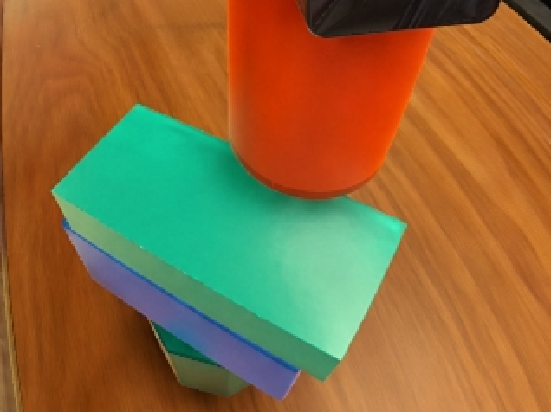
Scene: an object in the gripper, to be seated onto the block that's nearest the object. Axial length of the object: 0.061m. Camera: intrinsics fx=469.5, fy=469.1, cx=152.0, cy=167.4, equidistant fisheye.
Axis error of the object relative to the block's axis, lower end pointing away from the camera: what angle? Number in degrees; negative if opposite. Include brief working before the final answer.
If it were straight, the object would be seen about 44° from end-on
It's seen about 41° from end-on
Its rear end leans 44 - 41 = 3° closer to the camera, so its lower end points farther from the camera
Final answer: 3

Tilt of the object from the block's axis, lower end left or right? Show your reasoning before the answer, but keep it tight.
Lower end at x=307, y=132
20 mm back along its center line: x=323, y=47
If it were straight, that would be at x=319, y=43
The difference has a component of 3.5 px right
At about 6.44 px/mm, that's 3.5 / 6.44 = 0.5 mm
Its rear end leans asin(0.5 / 20) = 1° that way, so its lower end points left
Final answer: Left

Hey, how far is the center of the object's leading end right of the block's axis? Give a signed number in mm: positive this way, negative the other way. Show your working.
Lower end at x=307, y=132, block at x=223, y=208
Gap along the axis ≈ 5.9 mm
Pushed straight on, it lands at x=304, y=153
Its miss has a component of 76.9 px right
Scale that way ≈ 5.41 px/mm
Offset = 76.9 / 5.41 = 14.2 mm
Final answer: 14.2

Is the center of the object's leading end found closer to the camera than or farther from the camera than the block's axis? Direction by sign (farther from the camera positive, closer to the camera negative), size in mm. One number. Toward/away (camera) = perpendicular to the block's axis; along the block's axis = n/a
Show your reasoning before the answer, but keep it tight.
Lower end at x=307, y=132, block at x=223, y=208
Gap along the axis ≈ 5.9 mm
Pushed straight on, it lands at x=304, y=153
Its miss has a component of 61.6 px farther from the camera
Scale that way ≈ 4.34 px/mm
Offset = 61.6 / 4.34 = 14.2 mm
Final answer: 14.2

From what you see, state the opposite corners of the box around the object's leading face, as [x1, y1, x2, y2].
[228, 76, 384, 201]

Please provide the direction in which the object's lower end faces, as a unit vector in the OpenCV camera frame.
[0.12, 0.58, 0.80]

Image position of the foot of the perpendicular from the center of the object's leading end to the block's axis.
x=222, y=188
